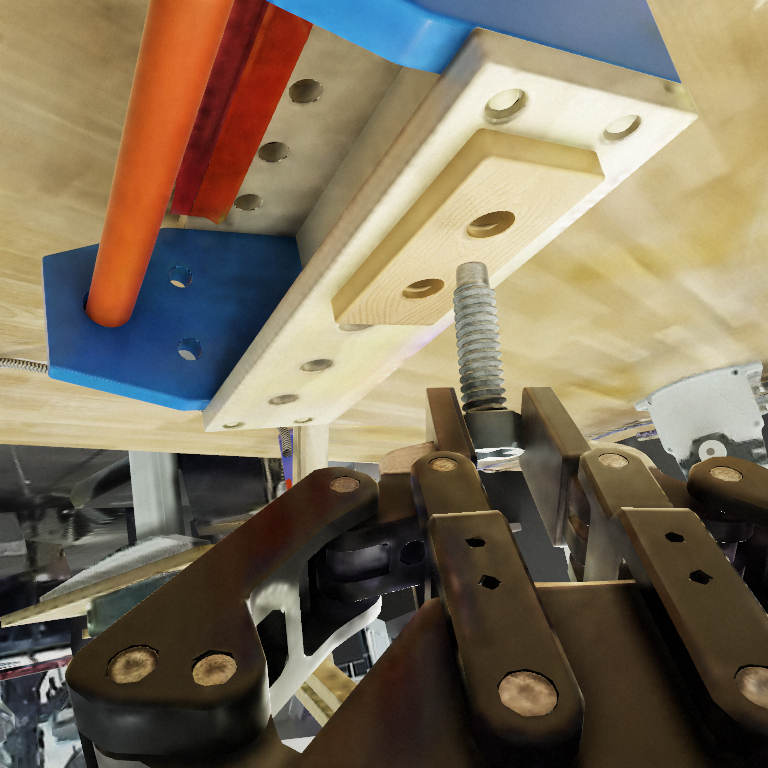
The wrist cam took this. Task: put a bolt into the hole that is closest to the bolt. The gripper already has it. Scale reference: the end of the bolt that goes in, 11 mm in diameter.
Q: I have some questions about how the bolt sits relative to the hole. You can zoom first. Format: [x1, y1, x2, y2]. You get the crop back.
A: [340, 170, 600, 430]
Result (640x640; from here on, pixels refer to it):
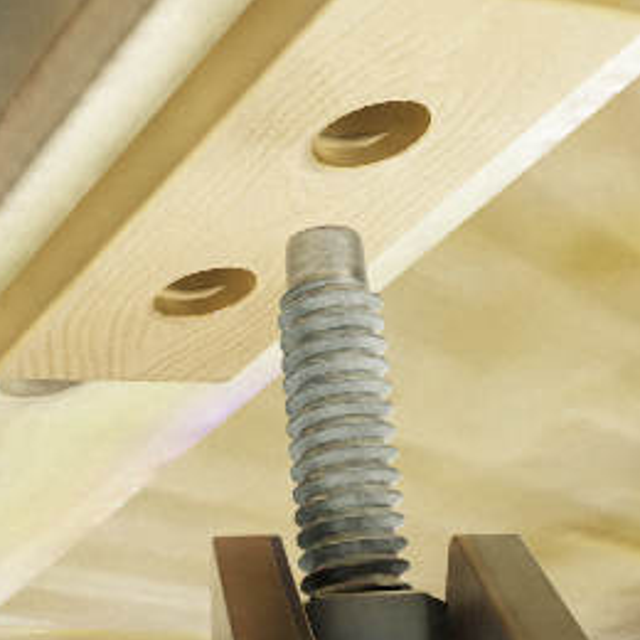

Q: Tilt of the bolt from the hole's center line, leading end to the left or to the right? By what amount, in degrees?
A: Right, 9°

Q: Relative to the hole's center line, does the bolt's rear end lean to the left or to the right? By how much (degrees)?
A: Left, 9°

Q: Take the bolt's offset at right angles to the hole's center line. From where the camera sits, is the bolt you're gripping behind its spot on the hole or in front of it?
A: In front

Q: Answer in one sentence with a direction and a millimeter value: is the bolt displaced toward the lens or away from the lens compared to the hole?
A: It is displaced 2 mm toward the lens.

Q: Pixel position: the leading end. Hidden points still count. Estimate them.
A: [323, 239]

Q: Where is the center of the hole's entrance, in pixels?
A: [372, 136]

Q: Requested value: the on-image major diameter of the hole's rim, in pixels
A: 124 px

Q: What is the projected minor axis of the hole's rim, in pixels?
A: 58 px

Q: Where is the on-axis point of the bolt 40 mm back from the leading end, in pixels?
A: [356, 596]

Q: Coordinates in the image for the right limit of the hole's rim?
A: [432, 117]

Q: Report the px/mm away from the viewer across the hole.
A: 4.3

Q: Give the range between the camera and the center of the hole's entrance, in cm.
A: 19.7 cm

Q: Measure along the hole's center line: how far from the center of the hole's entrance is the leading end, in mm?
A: 11 mm

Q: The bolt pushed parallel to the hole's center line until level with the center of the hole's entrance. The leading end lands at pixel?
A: [297, 150]

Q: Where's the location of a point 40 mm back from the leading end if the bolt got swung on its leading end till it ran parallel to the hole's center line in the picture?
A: [420, 584]
